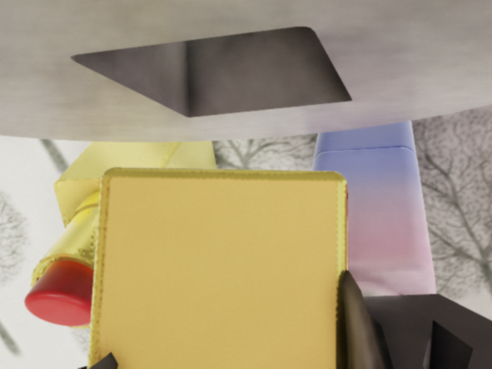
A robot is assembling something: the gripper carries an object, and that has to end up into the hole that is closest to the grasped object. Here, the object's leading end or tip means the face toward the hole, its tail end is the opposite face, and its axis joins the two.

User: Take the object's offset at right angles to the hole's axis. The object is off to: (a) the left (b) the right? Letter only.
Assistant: a
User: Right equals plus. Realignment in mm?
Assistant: 1 mm
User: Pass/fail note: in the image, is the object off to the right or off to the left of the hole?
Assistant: Off to the left
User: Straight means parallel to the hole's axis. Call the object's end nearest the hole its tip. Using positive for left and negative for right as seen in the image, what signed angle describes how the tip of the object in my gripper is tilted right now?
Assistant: -5°
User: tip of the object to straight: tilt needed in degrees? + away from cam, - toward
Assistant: -3°
